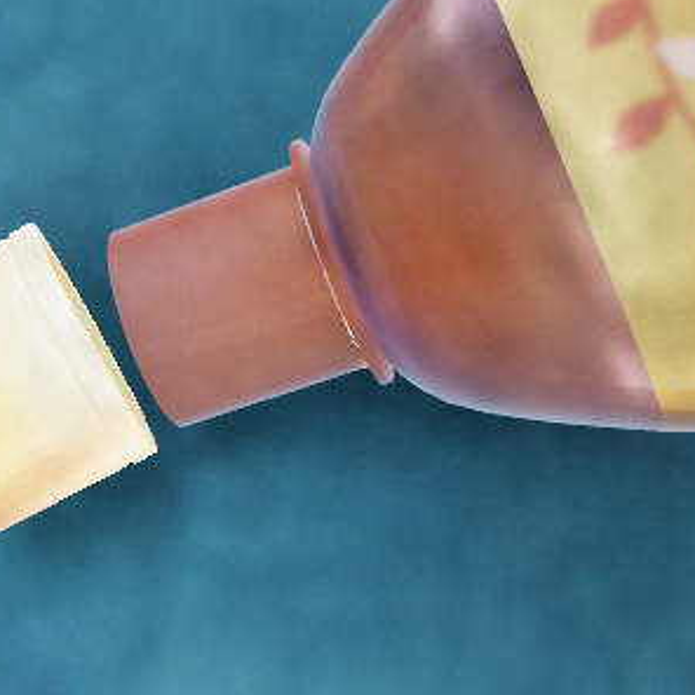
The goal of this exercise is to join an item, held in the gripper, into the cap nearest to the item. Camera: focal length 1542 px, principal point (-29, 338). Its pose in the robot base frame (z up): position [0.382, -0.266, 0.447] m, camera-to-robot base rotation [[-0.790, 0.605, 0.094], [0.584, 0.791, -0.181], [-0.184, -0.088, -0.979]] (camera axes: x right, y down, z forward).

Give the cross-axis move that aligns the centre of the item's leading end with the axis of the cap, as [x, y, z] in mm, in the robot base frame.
[-0.3, -2.0, 2.8]
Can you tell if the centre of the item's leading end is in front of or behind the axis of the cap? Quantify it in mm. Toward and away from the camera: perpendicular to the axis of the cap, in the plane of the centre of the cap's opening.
Can't tell exactly from this view: probably between 17 mm in front and 8 mm behind. I'd look again from closer, or from another side.
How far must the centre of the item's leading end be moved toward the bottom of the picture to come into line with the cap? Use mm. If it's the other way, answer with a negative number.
-2
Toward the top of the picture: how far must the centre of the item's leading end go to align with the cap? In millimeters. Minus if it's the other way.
2
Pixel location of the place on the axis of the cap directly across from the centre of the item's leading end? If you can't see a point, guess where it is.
(138, 311)
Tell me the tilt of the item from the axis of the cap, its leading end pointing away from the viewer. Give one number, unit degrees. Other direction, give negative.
12
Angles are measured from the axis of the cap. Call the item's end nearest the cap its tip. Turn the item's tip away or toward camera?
toward
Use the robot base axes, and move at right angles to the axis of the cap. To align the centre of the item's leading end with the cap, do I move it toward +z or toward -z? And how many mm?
3 mm +z
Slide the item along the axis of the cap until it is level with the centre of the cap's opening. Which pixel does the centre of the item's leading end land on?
(104, 353)
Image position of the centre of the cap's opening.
(94, 336)
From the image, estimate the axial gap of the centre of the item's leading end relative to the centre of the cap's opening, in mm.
6
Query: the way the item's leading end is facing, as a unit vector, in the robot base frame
[0.93, -0.31, -0.19]
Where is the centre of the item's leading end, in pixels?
(148, 329)
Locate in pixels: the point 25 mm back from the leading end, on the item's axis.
(348, 255)
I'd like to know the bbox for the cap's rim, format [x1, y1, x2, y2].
[41, 240, 147, 431]
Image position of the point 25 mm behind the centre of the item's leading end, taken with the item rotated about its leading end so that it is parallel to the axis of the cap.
(334, 227)
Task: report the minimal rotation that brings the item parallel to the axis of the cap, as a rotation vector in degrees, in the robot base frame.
[-2, -11, 10]
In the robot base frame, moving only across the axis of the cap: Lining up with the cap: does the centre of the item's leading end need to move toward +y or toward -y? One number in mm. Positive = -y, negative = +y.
2
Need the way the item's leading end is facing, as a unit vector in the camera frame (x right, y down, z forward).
[-0.88, 0.34, 0.33]
